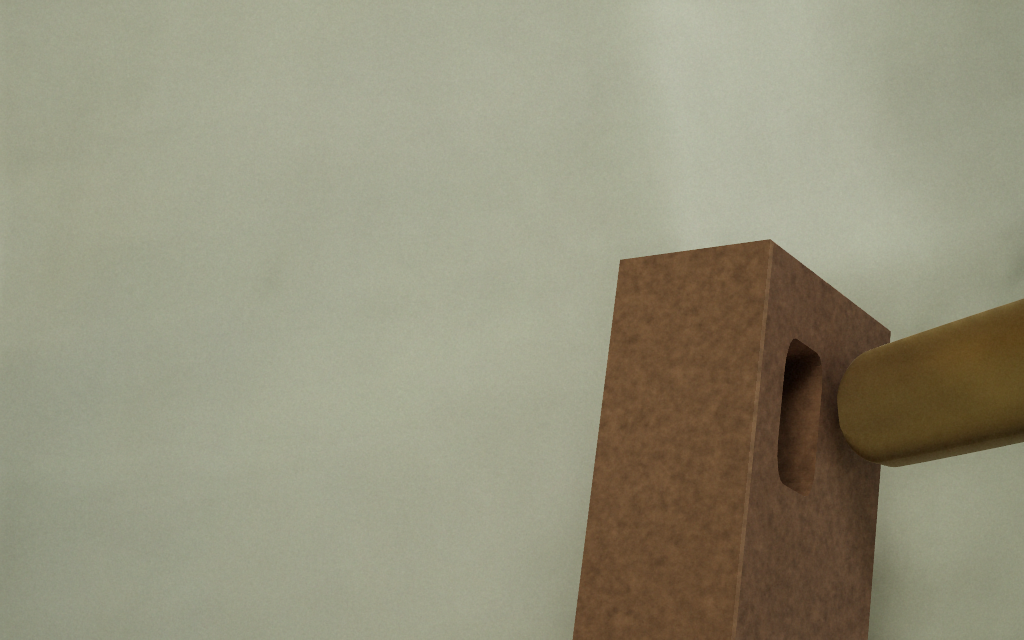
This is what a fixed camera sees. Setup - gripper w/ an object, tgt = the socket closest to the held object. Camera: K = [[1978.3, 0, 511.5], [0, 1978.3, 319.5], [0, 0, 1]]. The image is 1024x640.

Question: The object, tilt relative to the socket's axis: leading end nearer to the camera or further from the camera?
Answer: further
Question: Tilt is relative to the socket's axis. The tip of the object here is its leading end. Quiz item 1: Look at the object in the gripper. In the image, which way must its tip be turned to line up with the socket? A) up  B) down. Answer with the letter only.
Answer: A
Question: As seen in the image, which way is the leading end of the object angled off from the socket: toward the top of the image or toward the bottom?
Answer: bottom
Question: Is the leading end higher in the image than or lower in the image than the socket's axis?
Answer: lower
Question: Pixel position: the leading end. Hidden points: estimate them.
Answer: [852, 416]
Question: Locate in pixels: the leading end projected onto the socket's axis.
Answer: [818, 415]
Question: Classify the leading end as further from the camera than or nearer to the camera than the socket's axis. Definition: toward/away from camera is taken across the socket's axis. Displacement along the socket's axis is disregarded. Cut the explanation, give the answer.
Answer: further
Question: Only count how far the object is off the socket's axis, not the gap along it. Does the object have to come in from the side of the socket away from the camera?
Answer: Yes
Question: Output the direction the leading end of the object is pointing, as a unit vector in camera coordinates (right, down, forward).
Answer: [-0.71, 0.25, 0.66]
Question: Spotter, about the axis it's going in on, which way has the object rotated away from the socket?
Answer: Counterclockwise
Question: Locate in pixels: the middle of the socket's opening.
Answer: [800, 417]
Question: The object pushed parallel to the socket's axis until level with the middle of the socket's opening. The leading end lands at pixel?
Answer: [834, 417]
